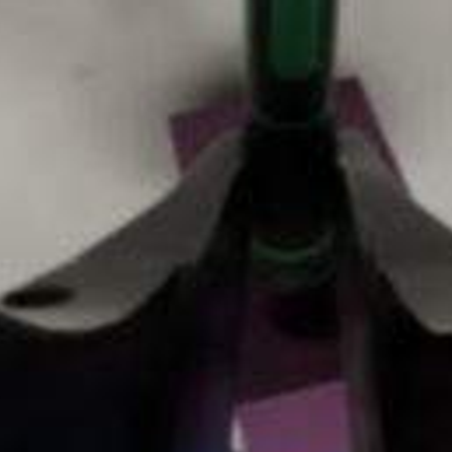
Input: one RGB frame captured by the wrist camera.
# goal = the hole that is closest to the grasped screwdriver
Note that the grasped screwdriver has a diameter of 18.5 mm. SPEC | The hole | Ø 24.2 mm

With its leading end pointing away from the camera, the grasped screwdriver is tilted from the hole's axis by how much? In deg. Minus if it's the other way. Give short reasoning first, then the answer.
Leading end at (287,255)
50 mm back along its center line: (290,86)
If it were straight, that would be at (269,66)
The difference has a component of 20.5 px nearer to the camera
At about 4.57 px/mm, that's 20.5 / 4.57 = 4.5 mm
Its rear end leans asin(4.5 / 50) = 5° that way, so its leading end points further from the camera
Answer: 5
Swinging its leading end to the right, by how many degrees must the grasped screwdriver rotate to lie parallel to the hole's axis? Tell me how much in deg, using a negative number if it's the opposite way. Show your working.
Leading end at (287,255)
50 mm back along its center line: (290,86)
If it were straight, that would be at (269,66)
The difference has a component of 19.2 px to the right
At about 6.68 px/mm, that's 19.2 / 6.68 = 2.9 mm
Its rear end leans asin(2.9 / 50) = 3° that way, so its leading end points to the left
Answer: 3
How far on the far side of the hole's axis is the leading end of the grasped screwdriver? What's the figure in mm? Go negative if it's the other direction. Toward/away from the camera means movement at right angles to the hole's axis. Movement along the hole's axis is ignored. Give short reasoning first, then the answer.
Leading end at (287,255), hole at (316,288)
Gap along the axis ≈ 9.6 mm
Pushed straight in, it lands at (289,281)
Its miss has a component of 9.0 px further from the camera
Scale that way ≈ 4.11 px/mm
Offset = 9.0 / 4.11 = 2.2 mm
Answer: 2.2
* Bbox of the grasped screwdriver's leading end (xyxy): [240, 216, 334, 296]
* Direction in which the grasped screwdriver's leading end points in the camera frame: [-0.03, 0.65, 0.76]
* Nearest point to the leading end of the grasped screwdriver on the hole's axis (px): (314,262)
